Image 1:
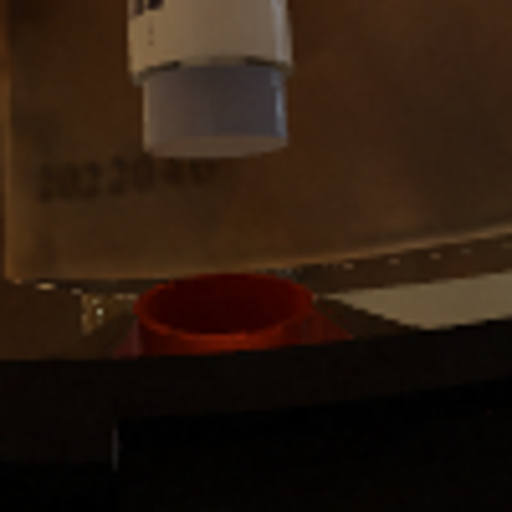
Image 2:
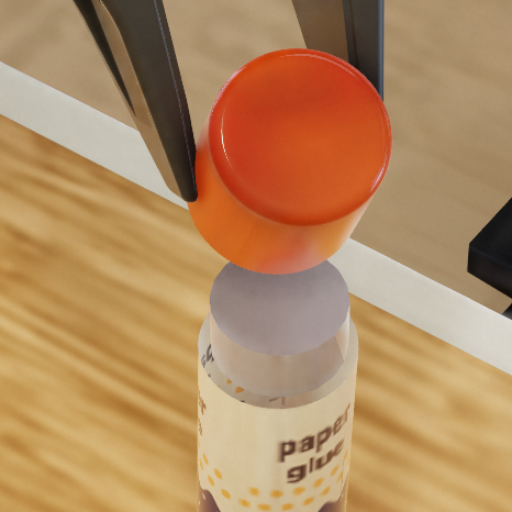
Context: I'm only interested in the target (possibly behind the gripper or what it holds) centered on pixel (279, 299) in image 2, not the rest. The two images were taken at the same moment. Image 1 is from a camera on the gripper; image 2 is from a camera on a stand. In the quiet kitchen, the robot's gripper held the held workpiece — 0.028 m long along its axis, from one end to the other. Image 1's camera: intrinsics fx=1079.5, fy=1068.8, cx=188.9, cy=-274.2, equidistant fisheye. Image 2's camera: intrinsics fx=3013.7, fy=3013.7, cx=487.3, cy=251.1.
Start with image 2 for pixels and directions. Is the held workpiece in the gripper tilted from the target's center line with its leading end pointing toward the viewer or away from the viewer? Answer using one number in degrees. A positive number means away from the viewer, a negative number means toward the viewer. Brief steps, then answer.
Leading end at (274, 188)
20 mm back along its center line: (291, 149)
If it were straight, that would be at (274, 100)
The difference has a component of 40.8 px toward the viewer
At about 5.23 px/mm, that's 40.8 / 5.23 = 7.8 mm
Its back end leans asin(7.8 / 20) = 23° that way, so its leading end points away from the viewer
Answer: 23

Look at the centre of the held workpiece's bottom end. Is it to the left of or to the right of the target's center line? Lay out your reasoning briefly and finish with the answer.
Leading end at (274, 188), target at (279, 299)
Gap along the axis ≈ 24.8 mm
Pushed straight on, it lands at (273, 290)
Its miss has a component of 5.9 px to the left
Scale that way ≈ 6.41 px/mm
Offset = 5.9 / 6.41 = 0.9 mm
Answer: left

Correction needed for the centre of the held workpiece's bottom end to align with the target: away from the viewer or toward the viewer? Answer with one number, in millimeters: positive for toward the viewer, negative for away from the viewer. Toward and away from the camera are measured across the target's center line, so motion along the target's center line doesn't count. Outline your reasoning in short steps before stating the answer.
Image 2: leading end at (274, 188), target at (279, 299)
Image 1: leading end at (224, 303), target at (217, 147)
Let g be the gap along the axis, d the offset away from image 2's camera, and s the offset to the right in image 2
s ≈ -0.9 mm
In image 2 it looks 16.7 mm out along the axis: 0.61 g + 0.79 d = 16.7
In image 1 it looks 24.1 mm out along the axis: 0.99 g - 0.16 d + 0.05 s = 24.1
Solving: g = 24.7 mm, d = 2.1 mm
Answer: 2.1

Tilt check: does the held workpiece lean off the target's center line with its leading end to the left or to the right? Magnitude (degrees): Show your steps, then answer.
Leading end at (274, 188)
20 mm back along its center line: (291, 149)
If it were straight, that would be at (274, 100)
The difference has a component of 17.3 px to the right
At about 6.94 px/mm, that's 17.3 / 6.94 = 2.5 mm
Its back end leans asin(2.5 / 20) = 7° that way, so its leading end points to the left
Answer: left, 7 degrees
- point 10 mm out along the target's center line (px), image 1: (220, 209)
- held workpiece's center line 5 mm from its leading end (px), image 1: (225, 332)
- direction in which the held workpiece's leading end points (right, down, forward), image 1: [-0.05, -0.99, 0.14]
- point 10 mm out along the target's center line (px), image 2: (279, 259)
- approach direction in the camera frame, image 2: [-0.06, 0.62, 0.78]
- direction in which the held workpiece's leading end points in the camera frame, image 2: [-0.19, 0.26, 0.95]
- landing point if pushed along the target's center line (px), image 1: (215, 145)
